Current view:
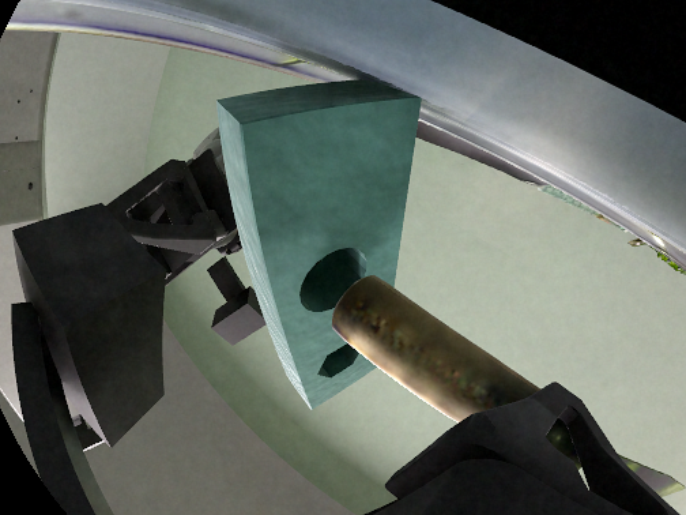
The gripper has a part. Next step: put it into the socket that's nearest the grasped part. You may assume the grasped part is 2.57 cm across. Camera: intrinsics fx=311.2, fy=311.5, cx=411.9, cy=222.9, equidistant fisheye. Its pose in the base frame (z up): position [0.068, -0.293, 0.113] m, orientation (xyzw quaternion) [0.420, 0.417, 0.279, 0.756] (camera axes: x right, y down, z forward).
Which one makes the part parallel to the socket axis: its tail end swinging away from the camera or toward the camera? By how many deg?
Toward, 13°
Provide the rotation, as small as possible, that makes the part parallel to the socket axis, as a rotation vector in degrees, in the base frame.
[-3, 0, 15]
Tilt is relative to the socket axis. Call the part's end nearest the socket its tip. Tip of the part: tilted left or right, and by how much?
Left by 8°
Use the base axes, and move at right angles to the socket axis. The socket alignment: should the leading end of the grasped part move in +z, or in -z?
+z
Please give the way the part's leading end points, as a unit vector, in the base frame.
[-0.11, -0.99, -0.05]
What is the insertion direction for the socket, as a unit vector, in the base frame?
[0.15, -0.99, 0.00]
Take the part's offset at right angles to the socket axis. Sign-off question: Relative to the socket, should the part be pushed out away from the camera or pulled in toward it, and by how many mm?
Out away from the camera, 3.1 mm
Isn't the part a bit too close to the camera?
Yes
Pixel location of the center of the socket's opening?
(334, 281)
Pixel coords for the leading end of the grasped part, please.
(351, 299)
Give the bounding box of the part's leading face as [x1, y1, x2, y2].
[328, 273, 371, 324]
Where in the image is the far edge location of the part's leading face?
(356, 307)
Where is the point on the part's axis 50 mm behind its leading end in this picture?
(465, 383)
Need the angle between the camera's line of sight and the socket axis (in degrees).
55°
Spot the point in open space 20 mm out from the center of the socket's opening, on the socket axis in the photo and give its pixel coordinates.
(365, 315)
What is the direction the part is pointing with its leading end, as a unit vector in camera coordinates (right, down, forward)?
[-0.80, -0.52, 0.29]
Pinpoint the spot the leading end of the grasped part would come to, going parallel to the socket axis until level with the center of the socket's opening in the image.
(331, 278)
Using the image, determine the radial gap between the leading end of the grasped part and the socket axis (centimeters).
0.31 cm
